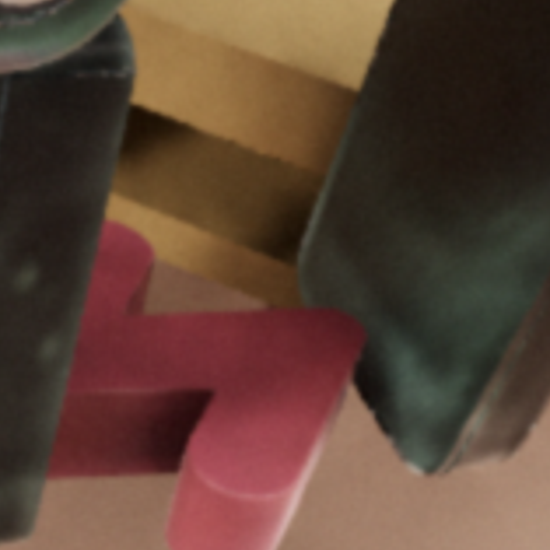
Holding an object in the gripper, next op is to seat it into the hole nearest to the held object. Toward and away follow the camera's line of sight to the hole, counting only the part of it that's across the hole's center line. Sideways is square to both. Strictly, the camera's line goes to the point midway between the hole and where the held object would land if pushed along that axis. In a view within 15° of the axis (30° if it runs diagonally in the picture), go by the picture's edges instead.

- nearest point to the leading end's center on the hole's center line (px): (161, 258)
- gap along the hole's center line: 11.0 mm

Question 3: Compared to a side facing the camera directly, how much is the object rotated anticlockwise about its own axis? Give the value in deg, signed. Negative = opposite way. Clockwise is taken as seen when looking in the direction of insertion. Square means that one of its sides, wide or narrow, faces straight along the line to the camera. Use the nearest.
14
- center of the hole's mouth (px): (214, 185)
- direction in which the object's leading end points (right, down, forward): [0.42, -0.57, 0.70]
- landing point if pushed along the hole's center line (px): (261, 227)

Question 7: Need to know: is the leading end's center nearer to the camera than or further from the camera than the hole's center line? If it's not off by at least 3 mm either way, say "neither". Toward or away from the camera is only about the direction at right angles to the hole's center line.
neither

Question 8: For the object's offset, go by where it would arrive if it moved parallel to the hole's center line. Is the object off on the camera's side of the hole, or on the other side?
the other side

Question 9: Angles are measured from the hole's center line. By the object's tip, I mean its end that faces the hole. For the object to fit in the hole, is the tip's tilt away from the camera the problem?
Yes
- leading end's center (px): (212, 302)

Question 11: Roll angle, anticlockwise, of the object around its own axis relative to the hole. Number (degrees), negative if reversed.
1
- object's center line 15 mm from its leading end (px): (140, 418)

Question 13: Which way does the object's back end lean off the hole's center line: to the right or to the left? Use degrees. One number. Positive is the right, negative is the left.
1

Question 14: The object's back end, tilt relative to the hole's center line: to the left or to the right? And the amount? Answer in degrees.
1° right
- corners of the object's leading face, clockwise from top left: (86, 208), (369, 312), (338, 396), (72, 293)
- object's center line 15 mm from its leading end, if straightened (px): (133, 423)
